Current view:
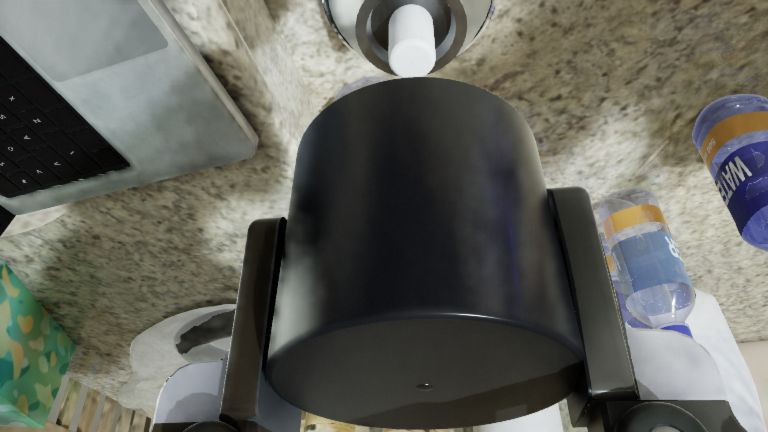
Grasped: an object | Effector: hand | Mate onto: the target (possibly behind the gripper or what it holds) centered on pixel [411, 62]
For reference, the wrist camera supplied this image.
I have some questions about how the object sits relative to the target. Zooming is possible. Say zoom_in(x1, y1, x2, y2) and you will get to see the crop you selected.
zoom_in(200, 0, 590, 390)
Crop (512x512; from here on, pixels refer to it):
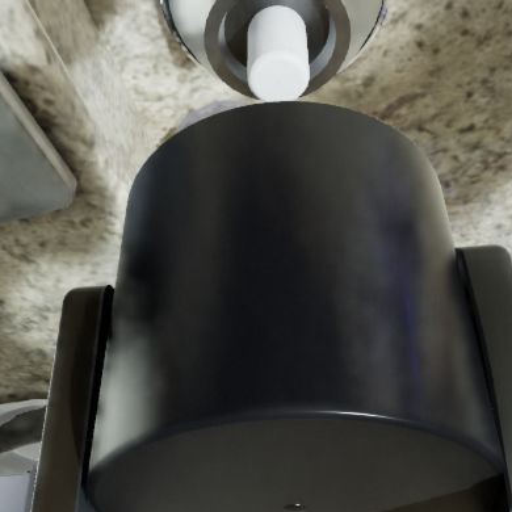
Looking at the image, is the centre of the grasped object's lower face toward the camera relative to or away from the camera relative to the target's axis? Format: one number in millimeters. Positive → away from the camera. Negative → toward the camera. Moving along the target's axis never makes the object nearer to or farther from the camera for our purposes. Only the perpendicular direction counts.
+4
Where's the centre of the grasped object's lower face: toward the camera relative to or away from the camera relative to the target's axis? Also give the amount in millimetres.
Away, 4 mm
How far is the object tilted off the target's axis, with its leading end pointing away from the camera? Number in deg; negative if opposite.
-1
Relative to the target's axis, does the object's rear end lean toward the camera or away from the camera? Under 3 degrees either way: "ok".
ok
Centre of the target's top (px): (278, 82)
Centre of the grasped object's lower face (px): (283, 226)
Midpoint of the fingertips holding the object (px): (285, 285)
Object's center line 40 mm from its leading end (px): (291, 456)
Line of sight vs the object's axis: 48 degrees
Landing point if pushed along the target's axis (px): (279, 98)
